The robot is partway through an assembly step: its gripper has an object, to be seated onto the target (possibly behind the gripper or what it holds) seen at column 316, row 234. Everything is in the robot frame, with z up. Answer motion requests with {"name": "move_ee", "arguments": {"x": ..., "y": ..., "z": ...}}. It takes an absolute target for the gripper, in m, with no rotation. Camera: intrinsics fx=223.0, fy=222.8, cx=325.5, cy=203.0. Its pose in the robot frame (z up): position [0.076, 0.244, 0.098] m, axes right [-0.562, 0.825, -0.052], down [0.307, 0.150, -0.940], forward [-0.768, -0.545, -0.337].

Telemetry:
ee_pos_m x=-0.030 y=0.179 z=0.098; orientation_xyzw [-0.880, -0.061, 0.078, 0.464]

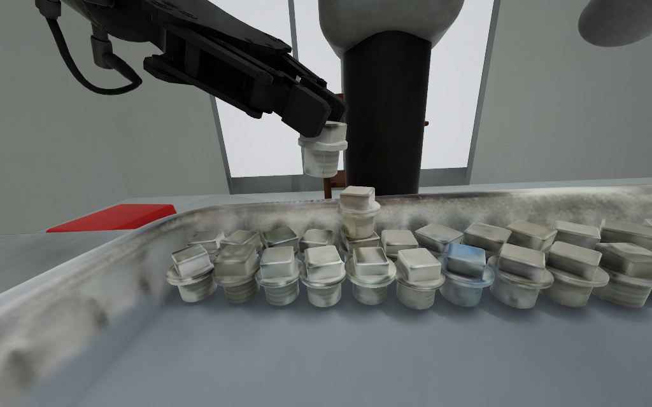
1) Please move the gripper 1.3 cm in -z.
{"name": "move_ee", "arguments": {"x": -0.030, "y": 0.179, "z": 0.085}}
